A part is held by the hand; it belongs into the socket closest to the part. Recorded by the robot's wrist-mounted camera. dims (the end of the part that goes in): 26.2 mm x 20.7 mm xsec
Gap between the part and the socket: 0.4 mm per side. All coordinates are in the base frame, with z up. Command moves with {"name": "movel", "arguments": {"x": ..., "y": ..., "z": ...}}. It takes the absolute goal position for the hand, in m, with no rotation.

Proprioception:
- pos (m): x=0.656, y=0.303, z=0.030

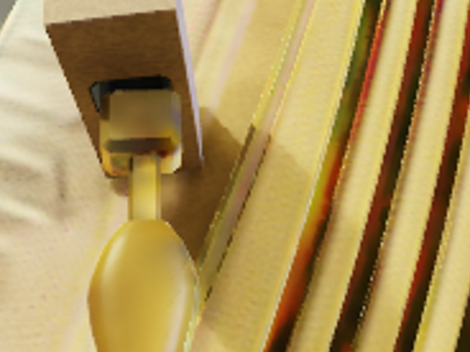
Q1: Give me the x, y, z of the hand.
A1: x=0.656, y=0.303, z=0.030
